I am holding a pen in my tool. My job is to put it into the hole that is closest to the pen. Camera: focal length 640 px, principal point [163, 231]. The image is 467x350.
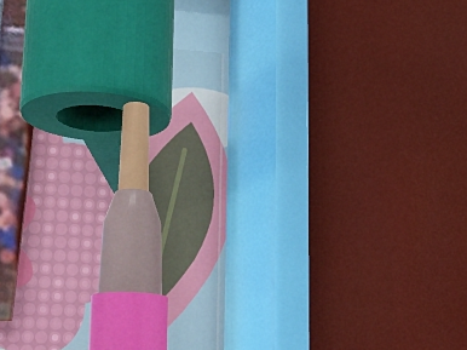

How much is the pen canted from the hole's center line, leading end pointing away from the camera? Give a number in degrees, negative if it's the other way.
3.6

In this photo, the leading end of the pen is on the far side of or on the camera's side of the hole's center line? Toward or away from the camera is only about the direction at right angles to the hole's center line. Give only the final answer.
Camera's side
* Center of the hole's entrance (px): [96, 119]
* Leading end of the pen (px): [136, 107]
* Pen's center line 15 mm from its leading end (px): [131, 254]
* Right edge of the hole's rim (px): [136, 121]
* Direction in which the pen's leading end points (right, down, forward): [0.02, -0.98, 0.22]
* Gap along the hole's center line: 2.0 mm
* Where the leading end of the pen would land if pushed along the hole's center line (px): [136, 88]
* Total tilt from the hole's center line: 3.6°
